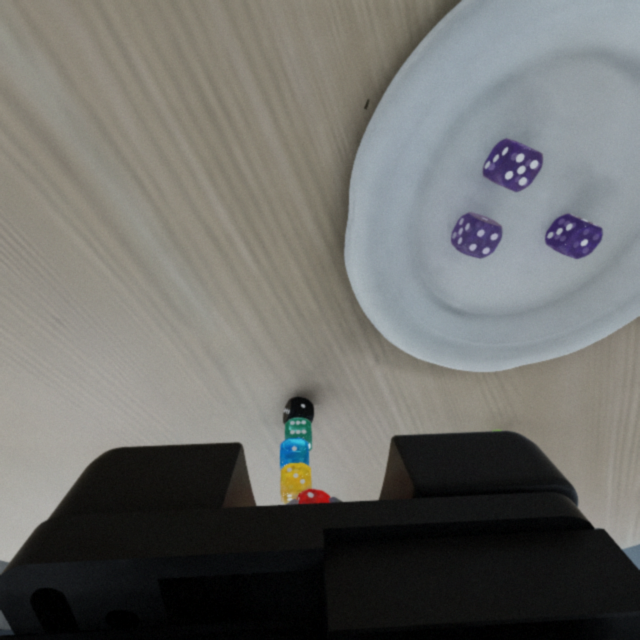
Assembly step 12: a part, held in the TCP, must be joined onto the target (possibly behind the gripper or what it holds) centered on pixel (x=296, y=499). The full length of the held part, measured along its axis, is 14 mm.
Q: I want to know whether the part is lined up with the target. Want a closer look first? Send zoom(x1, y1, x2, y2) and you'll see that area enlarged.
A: zoom(260, 420, 380, 540)
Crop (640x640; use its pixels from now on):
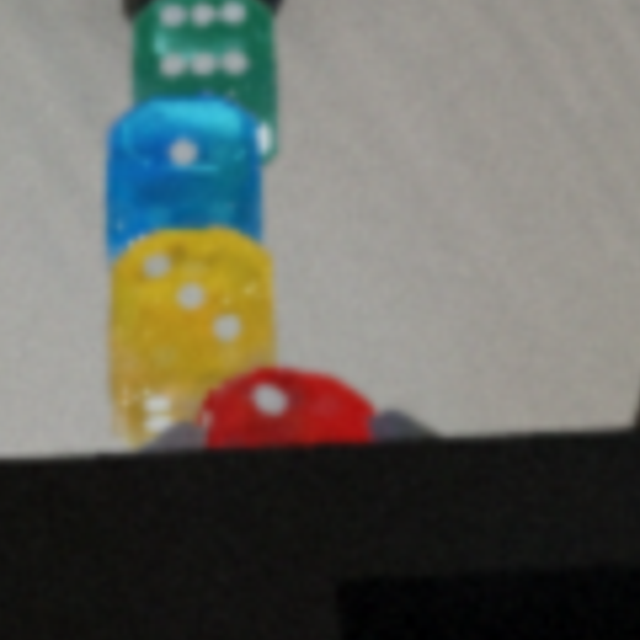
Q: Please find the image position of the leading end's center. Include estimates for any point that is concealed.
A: (279, 426)
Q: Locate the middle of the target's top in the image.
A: (195, 421)
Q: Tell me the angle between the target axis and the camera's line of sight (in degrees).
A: 61.4 deg
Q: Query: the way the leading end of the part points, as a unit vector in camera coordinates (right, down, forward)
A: [-0.05, -0.38, 0.92]
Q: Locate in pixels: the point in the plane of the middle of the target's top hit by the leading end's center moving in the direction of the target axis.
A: (277, 377)
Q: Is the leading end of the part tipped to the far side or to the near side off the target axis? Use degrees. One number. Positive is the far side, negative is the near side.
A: 12.4
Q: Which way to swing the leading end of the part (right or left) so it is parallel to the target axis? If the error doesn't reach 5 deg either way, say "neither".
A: neither
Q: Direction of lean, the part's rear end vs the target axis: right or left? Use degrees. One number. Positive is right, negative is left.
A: -0.9
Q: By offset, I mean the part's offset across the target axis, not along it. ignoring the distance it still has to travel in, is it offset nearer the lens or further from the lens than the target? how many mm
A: nearer the lens, 6.2 mm
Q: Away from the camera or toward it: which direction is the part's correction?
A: Away from the camera.
